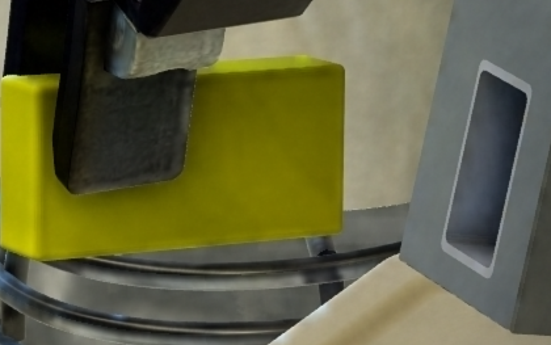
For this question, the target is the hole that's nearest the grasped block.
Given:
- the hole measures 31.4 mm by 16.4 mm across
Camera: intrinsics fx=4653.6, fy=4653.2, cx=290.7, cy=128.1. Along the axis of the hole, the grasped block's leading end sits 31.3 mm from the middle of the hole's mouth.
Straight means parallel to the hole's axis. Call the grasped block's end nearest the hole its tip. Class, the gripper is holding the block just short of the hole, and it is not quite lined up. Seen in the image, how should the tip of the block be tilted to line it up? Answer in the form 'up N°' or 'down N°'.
down 8°
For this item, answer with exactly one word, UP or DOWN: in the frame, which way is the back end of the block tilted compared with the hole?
DOWN
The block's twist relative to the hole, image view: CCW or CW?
CCW
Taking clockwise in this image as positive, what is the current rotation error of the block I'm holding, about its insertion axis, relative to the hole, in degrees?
-8°
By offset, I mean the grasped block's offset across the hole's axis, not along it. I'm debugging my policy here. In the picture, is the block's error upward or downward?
Upward
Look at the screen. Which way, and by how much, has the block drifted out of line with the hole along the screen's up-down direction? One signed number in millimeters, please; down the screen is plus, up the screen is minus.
-2 mm
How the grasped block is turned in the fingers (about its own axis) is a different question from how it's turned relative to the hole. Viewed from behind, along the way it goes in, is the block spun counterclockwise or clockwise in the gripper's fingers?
counterclockwise
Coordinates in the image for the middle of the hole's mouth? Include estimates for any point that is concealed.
(485, 168)
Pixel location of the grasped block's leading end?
(325, 144)
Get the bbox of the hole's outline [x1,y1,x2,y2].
[444, 68, 528, 270]
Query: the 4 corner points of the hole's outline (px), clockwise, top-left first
(481, 68), (528, 94), (490, 270), (444, 240)
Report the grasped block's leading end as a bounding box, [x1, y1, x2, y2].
[303, 53, 348, 235]
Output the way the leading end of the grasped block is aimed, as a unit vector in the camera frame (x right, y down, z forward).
[0.87, -0.07, 0.50]
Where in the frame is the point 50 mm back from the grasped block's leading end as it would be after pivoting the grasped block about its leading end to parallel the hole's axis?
(61, 122)
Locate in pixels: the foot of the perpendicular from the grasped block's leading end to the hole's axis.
(328, 156)
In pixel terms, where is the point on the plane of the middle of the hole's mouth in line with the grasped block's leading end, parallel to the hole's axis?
(483, 156)
